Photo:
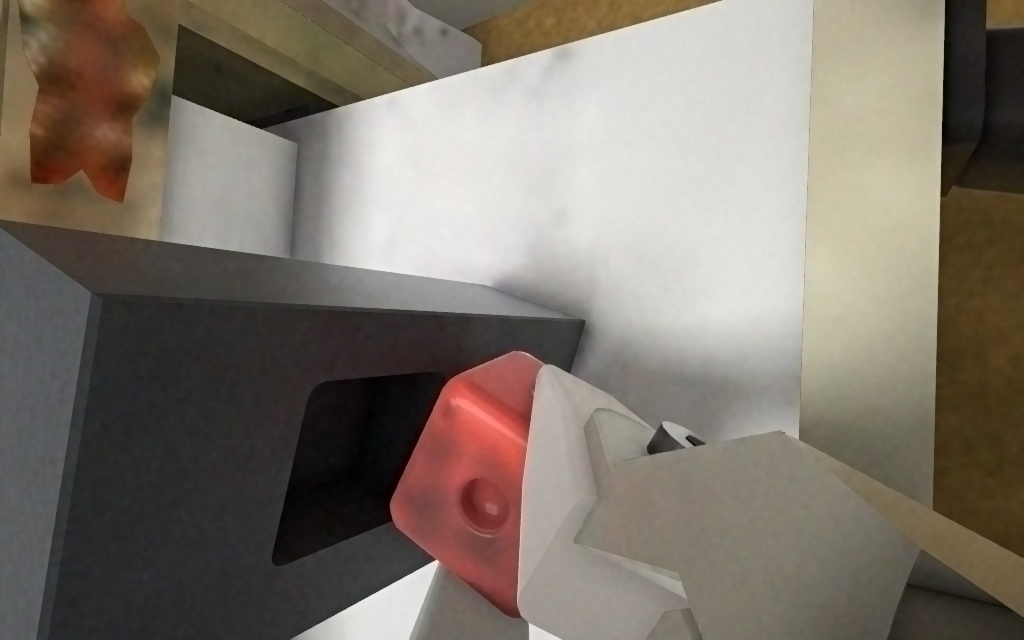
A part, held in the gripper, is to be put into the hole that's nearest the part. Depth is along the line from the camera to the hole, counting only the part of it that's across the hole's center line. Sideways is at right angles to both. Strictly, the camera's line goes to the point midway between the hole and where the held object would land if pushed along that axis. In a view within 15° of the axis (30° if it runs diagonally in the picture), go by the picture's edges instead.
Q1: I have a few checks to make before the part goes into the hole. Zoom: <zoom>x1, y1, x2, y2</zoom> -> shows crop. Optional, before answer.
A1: <zoom>60, 100, 590, 630</zoom>
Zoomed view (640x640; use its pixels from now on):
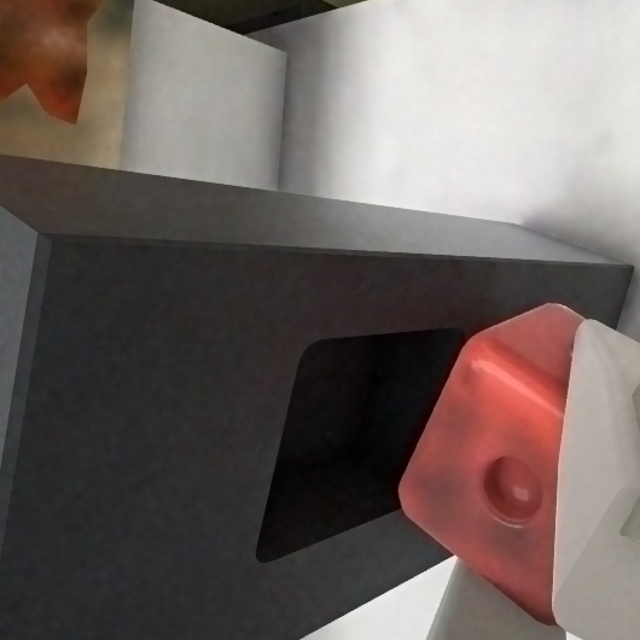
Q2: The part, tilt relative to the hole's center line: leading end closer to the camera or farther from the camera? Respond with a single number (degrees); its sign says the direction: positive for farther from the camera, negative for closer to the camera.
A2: -16
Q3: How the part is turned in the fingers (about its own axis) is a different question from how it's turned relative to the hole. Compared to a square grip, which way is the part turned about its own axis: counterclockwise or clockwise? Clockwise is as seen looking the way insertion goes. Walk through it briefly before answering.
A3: Across its leading end, its midline runs from (440,463) to (514,310)
Square in the fingers, that would run from (435,466) to (518,309)
So it's rolled about 7° counterclockwise
Answer: Counterclockwise
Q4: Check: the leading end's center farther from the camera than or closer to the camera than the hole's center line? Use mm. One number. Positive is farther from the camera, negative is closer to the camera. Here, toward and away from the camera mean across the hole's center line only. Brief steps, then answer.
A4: Leading end at (475,390), hole at (372,433)
Gap along the axis ≈ 6.4 mm
Pushed straight in, it lands at (448,375)
Its miss has a component of 33.4 px farther from the camera
Scale that way ≈ 3.54 px/mm
Offset = 33.4 / 3.54 = 9.4 mm
Answer: 9.4
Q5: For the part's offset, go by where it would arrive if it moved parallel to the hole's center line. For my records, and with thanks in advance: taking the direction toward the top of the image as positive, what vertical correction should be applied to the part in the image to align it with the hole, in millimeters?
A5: -14.3 mm
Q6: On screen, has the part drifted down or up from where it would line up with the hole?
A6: Up
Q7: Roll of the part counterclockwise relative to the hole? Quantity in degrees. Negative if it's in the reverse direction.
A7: 3
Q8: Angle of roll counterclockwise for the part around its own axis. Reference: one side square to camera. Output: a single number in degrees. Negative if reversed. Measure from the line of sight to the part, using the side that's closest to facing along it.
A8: 30
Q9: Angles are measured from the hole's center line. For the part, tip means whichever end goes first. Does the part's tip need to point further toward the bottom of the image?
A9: Yes
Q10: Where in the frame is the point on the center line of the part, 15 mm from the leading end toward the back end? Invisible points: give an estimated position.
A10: (547,440)
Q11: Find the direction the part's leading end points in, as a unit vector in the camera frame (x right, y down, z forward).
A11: [-0.82, -0.50, 0.29]
